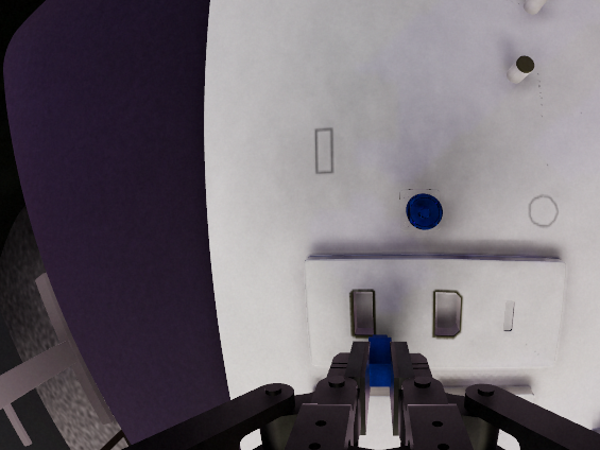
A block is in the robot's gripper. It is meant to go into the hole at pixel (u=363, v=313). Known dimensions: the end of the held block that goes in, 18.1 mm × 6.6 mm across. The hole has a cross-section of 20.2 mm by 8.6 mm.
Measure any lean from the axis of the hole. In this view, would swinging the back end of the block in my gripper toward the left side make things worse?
No

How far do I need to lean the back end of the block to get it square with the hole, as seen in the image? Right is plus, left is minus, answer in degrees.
-3°

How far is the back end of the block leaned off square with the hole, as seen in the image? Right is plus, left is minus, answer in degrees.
3°

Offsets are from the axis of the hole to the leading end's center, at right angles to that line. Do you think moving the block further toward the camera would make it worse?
No

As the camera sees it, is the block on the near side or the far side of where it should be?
the far side

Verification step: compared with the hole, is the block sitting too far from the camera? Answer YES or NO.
YES

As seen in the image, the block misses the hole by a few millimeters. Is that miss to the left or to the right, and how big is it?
To the right, 11.3 mm

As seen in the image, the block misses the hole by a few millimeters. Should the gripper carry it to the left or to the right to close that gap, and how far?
To the left, 11.3 mm

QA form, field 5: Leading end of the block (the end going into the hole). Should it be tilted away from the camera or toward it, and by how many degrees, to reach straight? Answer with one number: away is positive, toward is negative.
-5°
